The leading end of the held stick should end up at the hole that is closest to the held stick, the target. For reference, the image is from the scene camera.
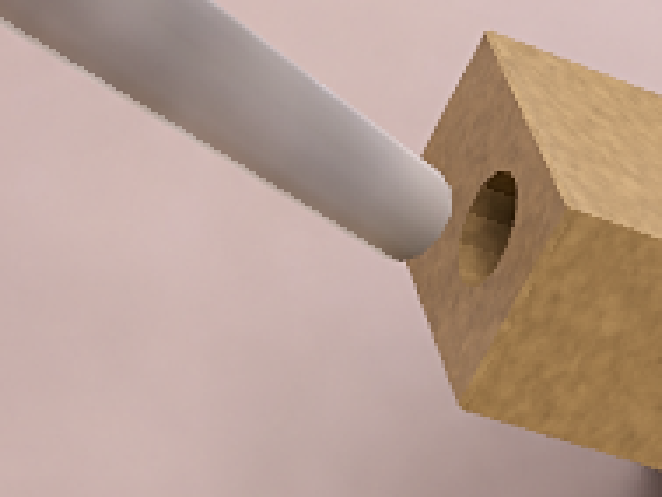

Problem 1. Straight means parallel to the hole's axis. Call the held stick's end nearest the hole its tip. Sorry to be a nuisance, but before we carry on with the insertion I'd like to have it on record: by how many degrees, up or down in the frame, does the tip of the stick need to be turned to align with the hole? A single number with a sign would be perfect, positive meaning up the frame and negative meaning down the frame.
+11°
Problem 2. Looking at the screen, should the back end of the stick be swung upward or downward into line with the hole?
downward
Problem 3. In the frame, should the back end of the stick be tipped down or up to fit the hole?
down
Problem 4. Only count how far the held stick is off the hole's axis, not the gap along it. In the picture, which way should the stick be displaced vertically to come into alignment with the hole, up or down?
Up
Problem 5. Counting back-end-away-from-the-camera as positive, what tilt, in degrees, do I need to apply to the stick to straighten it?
23 degrees
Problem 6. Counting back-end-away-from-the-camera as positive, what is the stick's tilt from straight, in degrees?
-23 degrees
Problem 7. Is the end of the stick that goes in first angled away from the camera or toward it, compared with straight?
away
